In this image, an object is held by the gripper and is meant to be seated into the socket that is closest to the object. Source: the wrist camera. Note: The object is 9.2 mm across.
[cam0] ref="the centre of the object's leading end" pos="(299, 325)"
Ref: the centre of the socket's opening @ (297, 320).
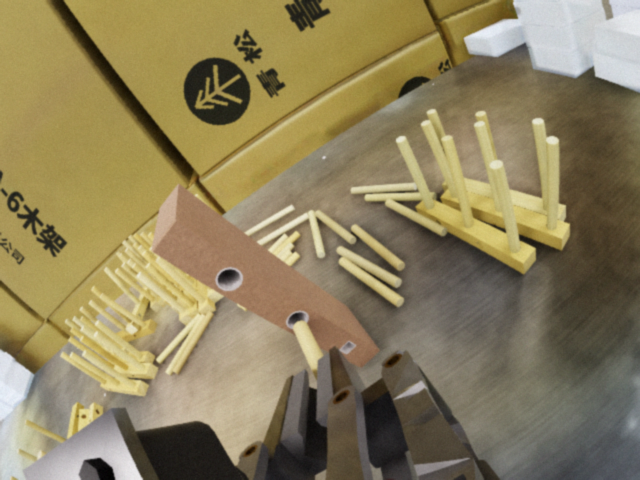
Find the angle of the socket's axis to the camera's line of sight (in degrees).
44

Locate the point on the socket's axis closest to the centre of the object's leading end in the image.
(299, 323)

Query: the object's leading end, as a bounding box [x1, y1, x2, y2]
[292, 320, 307, 331]

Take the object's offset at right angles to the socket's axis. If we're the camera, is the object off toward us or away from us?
away from us

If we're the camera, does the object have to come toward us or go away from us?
toward us

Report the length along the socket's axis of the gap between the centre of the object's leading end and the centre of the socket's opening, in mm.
3.5

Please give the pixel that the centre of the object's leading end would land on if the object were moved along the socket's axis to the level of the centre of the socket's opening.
(298, 322)

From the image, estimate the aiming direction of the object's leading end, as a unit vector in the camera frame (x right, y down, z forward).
[-0.35, -0.43, 0.83]
